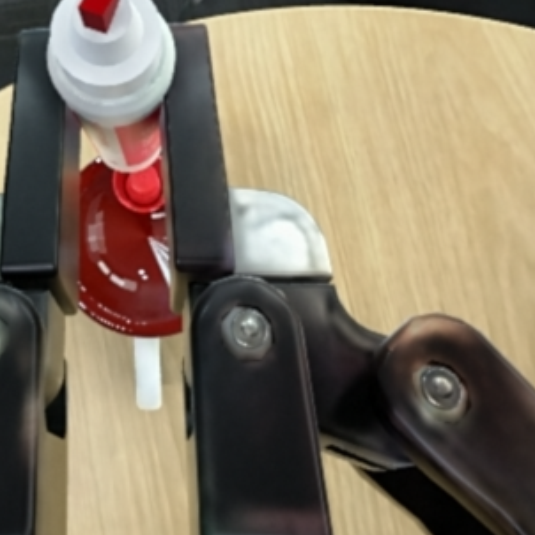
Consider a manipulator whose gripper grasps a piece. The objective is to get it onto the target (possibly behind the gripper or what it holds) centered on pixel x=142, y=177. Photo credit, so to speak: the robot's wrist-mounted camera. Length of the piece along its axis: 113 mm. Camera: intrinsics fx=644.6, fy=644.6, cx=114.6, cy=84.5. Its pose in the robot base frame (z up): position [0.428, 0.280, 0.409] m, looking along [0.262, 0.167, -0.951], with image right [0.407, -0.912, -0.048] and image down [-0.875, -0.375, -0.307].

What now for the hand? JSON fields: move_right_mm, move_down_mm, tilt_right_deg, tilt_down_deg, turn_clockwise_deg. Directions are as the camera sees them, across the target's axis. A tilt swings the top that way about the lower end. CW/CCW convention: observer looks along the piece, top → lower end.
{"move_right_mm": 3.5, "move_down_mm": 6.0, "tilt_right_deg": 0, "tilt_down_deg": -6, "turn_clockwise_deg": 0}
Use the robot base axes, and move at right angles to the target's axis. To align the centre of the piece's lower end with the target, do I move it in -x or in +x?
-x
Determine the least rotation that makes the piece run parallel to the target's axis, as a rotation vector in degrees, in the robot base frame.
[-2, 6, 0]
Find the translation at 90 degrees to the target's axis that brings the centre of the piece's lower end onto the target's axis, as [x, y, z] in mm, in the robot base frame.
[-4.1, -5.6, 0.0]
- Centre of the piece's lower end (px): (128, 137)
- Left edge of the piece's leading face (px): (94, 138)
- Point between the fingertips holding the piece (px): (115, 60)
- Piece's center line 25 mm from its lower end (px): (125, 124)
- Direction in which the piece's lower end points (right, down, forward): [0.05, 0.20, 0.98]
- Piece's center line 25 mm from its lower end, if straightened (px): (125, 113)
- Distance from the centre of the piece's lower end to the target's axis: 7.0 mm
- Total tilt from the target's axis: 6 deg
